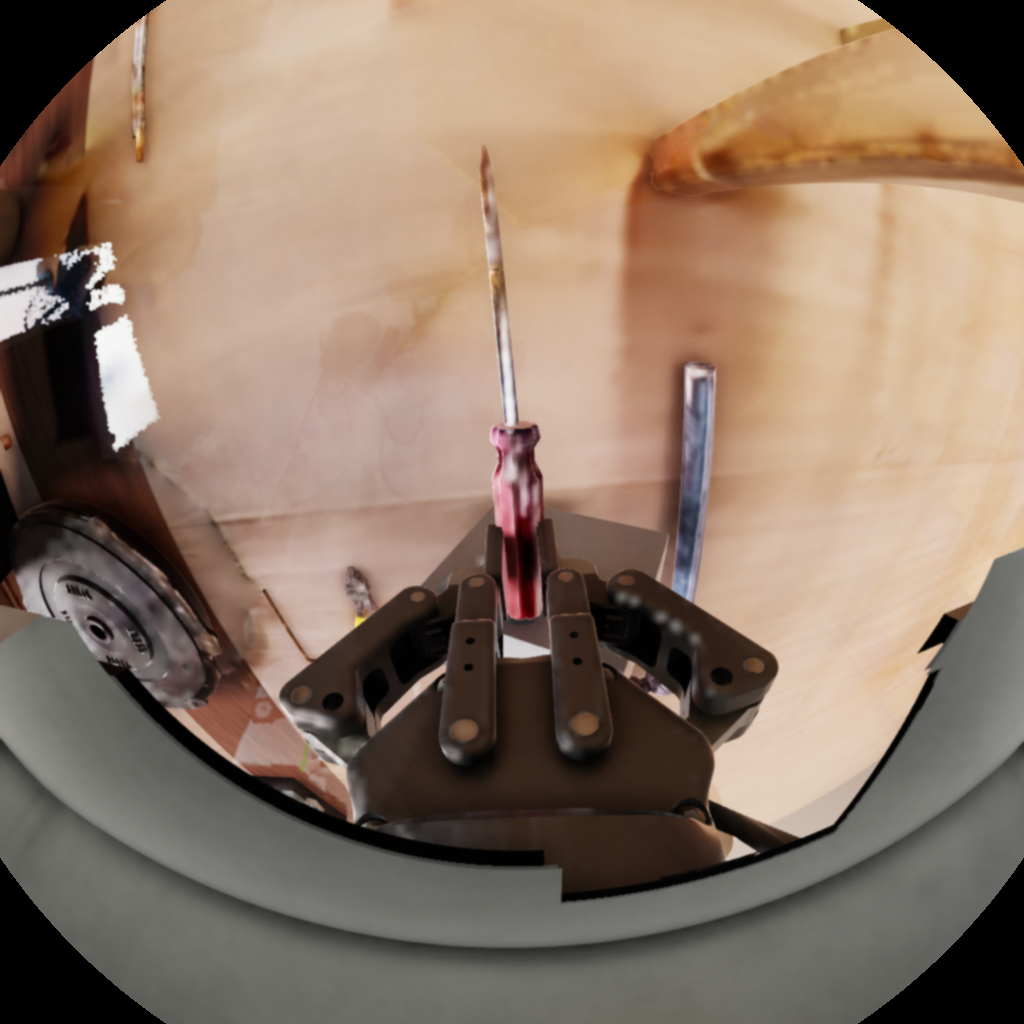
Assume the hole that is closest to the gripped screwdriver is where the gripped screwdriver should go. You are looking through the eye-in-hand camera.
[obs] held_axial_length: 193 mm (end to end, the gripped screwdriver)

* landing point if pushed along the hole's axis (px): (525, 615)
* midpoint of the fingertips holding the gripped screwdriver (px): (521, 541)
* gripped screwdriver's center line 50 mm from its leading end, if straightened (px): (517, 521)

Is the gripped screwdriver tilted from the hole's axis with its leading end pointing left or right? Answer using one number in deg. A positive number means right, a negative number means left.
-0.7

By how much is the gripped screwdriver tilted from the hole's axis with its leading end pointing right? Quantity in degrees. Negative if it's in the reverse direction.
-0.7
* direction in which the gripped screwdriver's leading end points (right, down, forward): [0.07, 0.92, 0.39]
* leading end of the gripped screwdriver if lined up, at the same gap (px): (520, 602)
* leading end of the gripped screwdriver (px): (524, 610)
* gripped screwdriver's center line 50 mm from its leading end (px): (518, 509)
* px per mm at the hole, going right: 2.1
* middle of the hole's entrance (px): (520, 607)

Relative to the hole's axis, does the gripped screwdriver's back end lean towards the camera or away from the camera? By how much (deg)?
away, 11.0°

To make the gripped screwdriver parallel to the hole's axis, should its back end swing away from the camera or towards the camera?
towards
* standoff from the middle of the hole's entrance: 3.0 mm

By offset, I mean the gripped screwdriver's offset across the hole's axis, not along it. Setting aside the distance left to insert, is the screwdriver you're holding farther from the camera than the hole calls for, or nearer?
Nearer

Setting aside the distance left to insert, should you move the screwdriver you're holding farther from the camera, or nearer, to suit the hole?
Farther
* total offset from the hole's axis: 5.6 mm
